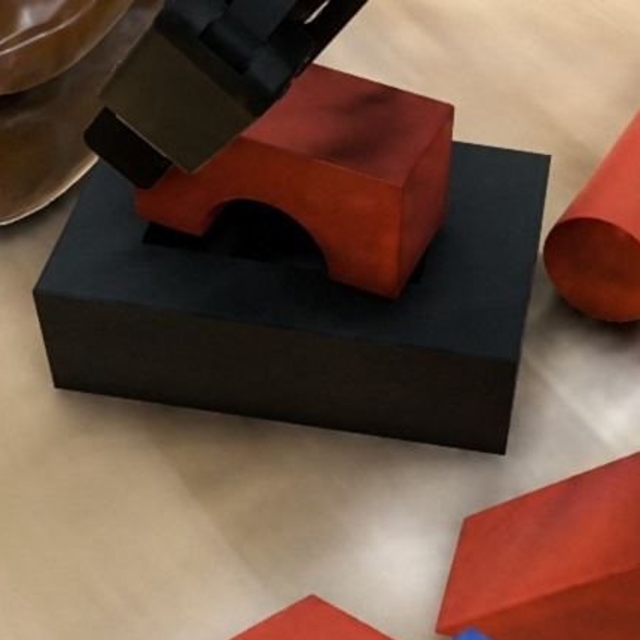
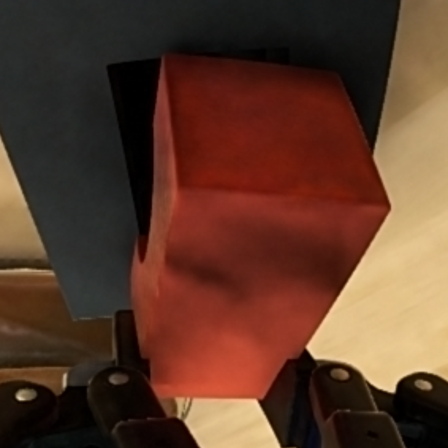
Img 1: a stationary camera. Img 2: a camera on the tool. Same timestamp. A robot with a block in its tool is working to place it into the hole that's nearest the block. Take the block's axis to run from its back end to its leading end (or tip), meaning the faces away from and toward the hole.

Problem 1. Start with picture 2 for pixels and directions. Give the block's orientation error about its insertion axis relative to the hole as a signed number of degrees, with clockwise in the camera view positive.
12°
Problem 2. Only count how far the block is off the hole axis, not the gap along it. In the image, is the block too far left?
No
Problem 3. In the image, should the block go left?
Yes
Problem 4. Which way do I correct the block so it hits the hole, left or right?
left
